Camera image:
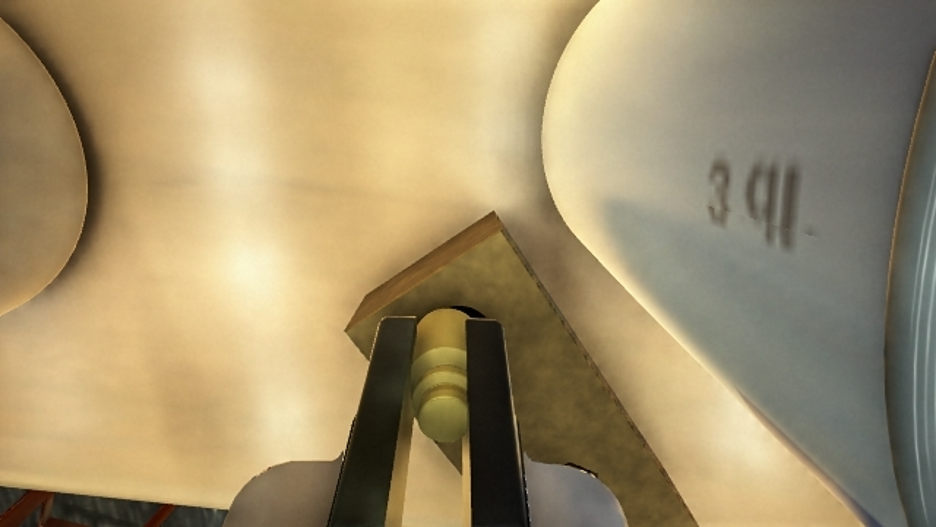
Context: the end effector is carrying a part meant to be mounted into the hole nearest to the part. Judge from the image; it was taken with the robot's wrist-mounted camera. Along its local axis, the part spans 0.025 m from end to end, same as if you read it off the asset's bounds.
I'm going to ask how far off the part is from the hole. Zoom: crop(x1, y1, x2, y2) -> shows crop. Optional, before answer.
crop(310, 230, 540, 460)
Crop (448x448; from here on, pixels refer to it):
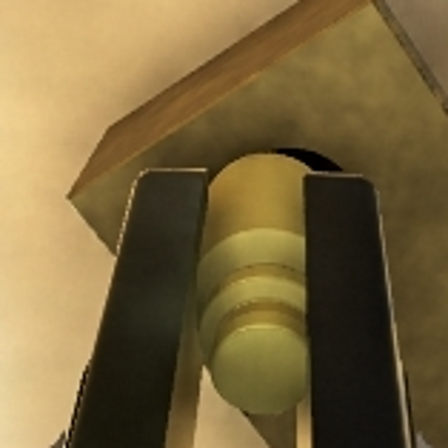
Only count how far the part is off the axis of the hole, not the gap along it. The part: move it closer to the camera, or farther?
Farther
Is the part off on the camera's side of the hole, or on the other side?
the camera's side
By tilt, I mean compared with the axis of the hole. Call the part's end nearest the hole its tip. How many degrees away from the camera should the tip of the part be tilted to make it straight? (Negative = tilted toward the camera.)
3°
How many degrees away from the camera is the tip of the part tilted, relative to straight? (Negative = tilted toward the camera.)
-3°
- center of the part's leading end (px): (267, 208)
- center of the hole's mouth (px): (291, 215)
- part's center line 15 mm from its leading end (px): (263, 291)
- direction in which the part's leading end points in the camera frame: [-0.02, -0.33, 0.95]
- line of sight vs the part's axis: 28°
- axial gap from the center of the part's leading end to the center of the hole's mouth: 3 mm
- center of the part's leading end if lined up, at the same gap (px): (291, 229)
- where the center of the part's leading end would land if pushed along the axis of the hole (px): (268, 195)
